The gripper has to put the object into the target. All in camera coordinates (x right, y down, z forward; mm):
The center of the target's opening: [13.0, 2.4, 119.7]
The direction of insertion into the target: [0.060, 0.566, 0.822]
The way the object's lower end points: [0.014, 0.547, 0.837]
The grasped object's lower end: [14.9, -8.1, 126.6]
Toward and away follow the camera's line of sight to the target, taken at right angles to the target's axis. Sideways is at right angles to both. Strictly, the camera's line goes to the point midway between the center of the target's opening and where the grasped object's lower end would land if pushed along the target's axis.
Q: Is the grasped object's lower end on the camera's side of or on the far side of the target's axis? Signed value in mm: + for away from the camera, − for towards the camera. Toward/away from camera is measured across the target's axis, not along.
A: 12.7
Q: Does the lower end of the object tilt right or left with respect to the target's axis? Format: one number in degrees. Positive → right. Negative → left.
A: -3
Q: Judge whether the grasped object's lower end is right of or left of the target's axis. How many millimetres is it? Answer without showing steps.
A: right, 0.6 mm
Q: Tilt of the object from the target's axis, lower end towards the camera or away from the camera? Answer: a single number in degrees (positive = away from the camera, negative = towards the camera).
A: 1
